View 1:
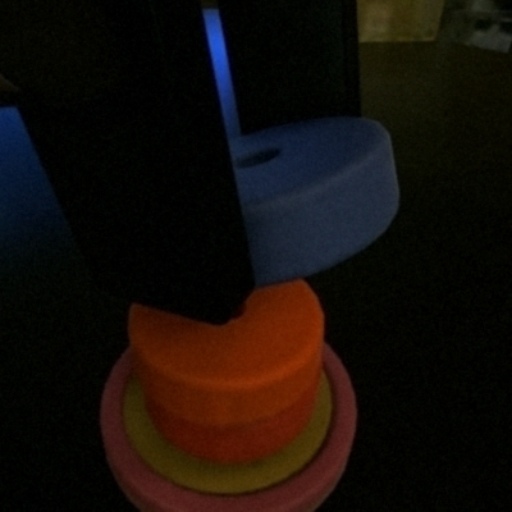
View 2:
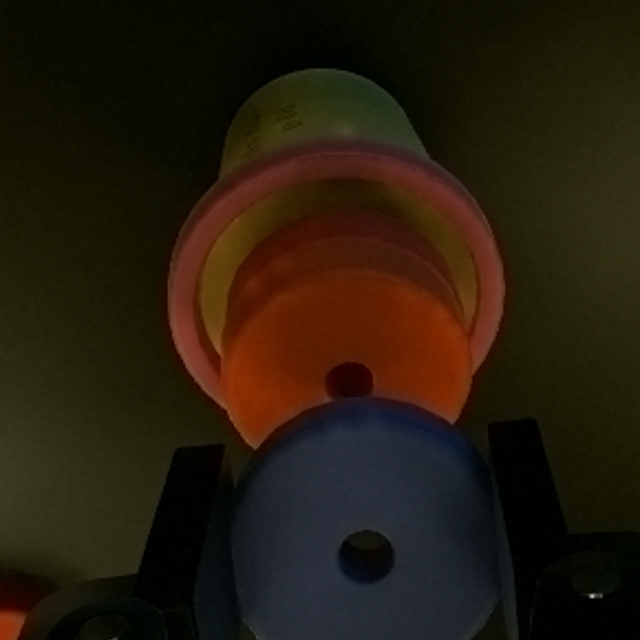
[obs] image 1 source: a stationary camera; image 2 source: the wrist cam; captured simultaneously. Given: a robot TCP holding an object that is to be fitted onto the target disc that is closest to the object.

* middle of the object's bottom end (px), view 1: (276, 223)
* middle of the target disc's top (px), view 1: (227, 306)
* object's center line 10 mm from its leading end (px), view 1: (258, 164)
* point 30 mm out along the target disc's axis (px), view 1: (230, 156)
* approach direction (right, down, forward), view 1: [-0.04, 0.85, 0.52]
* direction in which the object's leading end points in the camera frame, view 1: [0.29, 0.86, 0.41]
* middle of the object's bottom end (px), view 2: (367, 524)
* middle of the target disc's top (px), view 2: (350, 383)
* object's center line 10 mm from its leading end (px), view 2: (366, 553)
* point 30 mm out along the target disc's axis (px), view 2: (371, 517)
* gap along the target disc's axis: 0.0210 m
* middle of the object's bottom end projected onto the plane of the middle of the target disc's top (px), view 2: (353, 432)
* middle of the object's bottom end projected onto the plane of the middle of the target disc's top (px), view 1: (268, 324)

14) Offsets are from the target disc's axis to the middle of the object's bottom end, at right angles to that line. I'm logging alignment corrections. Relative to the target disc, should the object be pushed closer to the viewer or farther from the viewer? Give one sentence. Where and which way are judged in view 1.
It should be pushed farther from the viewer.

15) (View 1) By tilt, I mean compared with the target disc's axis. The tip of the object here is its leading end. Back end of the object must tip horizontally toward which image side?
Right

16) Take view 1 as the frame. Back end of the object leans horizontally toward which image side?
Left

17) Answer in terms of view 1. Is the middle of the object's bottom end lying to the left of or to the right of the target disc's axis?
right

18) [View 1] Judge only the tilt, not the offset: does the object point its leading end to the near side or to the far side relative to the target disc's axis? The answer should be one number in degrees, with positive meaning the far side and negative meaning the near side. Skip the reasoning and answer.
-5

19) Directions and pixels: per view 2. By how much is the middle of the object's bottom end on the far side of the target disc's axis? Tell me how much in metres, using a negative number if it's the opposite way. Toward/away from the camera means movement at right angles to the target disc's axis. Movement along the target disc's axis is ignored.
+0.0088

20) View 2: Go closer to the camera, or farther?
Closer.
